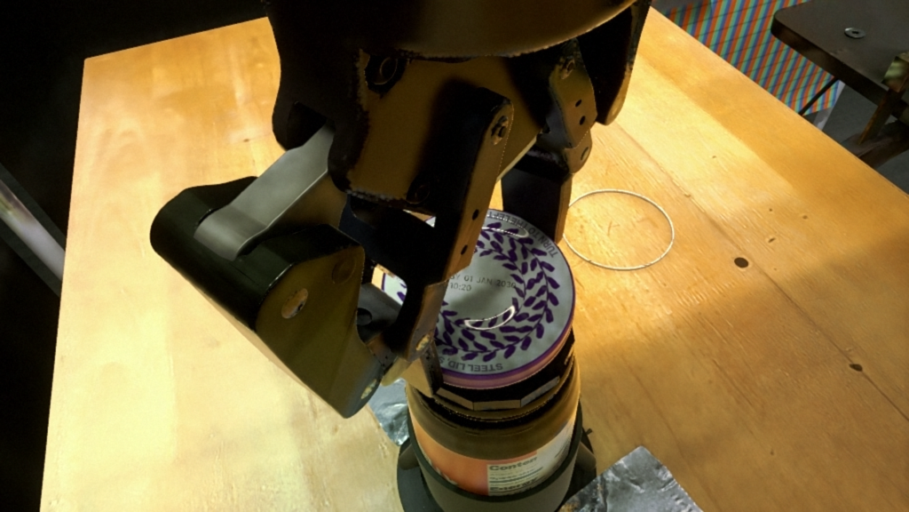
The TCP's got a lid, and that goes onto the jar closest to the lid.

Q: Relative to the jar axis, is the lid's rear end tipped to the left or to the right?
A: right
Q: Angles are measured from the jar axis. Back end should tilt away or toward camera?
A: away
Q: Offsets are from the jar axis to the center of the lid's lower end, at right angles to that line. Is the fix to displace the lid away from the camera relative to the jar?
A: No
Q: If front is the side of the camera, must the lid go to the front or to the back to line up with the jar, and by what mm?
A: To the front, 2.5 mm.
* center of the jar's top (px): (490, 326)
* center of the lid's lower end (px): (477, 295)
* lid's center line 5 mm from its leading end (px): (478, 288)
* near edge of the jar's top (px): (493, 403)
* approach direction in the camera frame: [0.06, 0.66, 0.75]
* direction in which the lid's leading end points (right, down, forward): [-0.01, 0.53, 0.85]
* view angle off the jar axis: 34°
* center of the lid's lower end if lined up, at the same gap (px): (489, 301)
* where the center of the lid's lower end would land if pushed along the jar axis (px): (478, 321)
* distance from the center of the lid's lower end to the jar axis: 4.8 mm
